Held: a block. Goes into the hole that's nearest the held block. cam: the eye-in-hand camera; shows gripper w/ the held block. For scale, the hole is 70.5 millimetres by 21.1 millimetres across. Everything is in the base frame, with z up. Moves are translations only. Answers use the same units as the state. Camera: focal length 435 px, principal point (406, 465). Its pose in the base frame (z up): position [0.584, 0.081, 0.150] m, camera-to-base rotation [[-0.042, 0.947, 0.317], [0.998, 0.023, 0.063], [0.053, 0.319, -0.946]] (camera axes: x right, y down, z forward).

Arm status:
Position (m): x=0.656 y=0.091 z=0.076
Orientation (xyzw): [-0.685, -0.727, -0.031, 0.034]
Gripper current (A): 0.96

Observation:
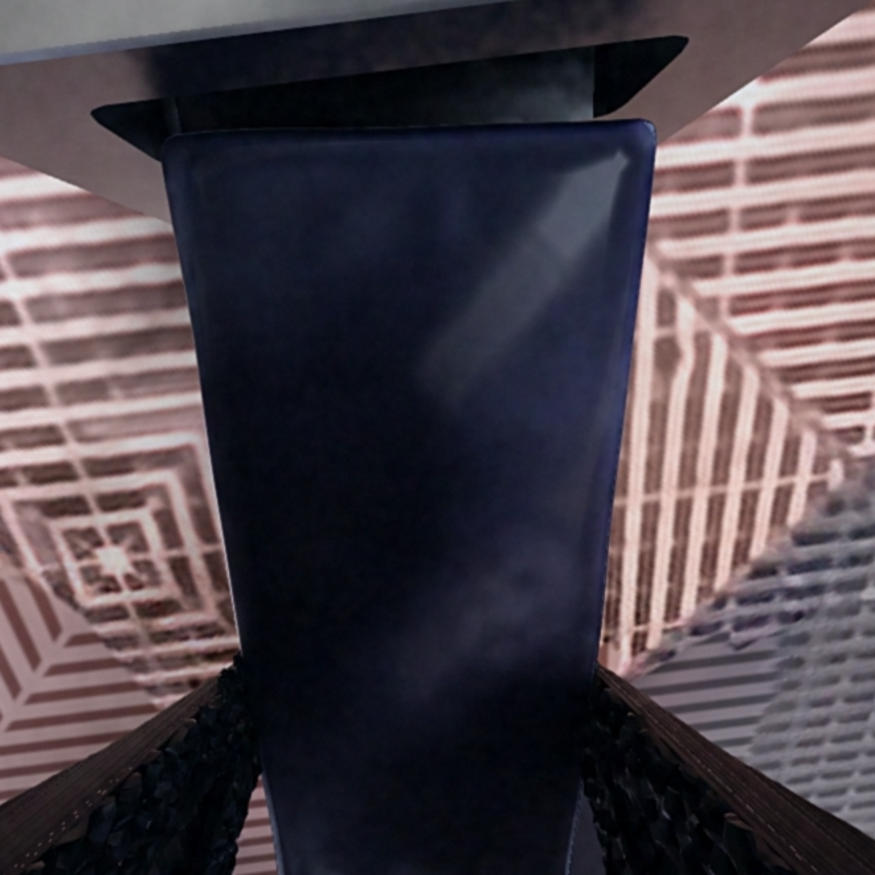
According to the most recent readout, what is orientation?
[-0.685, -0.727, -0.031, 0.034]
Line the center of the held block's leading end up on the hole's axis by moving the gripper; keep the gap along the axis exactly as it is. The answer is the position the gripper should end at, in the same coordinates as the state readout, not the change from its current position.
x=0.656 y=0.089 z=0.078
